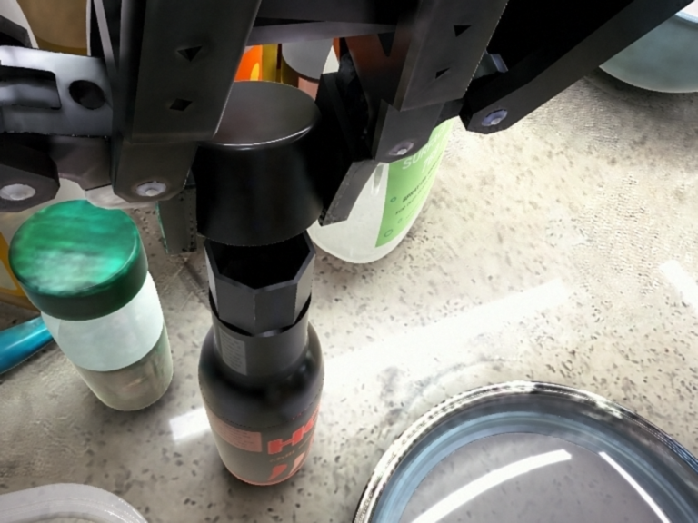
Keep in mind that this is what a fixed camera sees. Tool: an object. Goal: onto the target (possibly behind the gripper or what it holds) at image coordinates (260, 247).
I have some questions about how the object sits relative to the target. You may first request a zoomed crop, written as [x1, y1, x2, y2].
[110, 70, 390, 350]
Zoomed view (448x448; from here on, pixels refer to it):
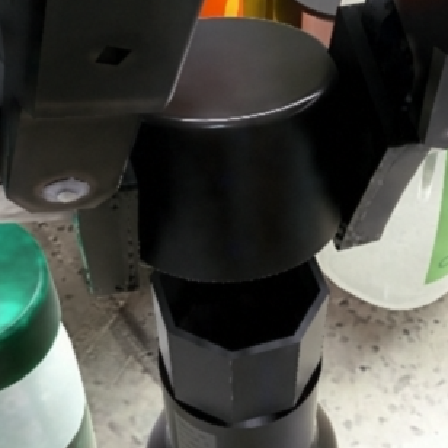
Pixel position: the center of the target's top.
(240, 283)
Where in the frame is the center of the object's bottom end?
(233, 214)
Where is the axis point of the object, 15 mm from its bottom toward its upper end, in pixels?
(226, 129)
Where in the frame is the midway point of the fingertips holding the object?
(226, 213)
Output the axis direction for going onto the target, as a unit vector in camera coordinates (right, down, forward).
[-0.13, 0.57, 0.81]
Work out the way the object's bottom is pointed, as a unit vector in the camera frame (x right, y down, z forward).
[-0.04, 0.75, 0.66]
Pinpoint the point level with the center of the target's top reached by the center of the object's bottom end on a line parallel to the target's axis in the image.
(234, 257)
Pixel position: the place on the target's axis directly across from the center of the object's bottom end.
(240, 241)
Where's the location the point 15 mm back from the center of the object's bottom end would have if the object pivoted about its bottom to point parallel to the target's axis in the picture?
(233, 145)
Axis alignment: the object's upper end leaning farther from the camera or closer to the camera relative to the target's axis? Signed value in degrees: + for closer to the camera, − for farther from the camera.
-14
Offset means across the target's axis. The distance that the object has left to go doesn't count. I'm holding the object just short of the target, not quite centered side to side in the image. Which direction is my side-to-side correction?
Rightward.
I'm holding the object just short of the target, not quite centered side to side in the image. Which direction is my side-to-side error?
Leftward.
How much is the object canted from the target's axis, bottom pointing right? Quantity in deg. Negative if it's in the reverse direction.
4
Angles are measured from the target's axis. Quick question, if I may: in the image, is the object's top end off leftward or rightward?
It is off 4° leftward.
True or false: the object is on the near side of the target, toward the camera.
False
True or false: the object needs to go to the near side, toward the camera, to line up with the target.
True
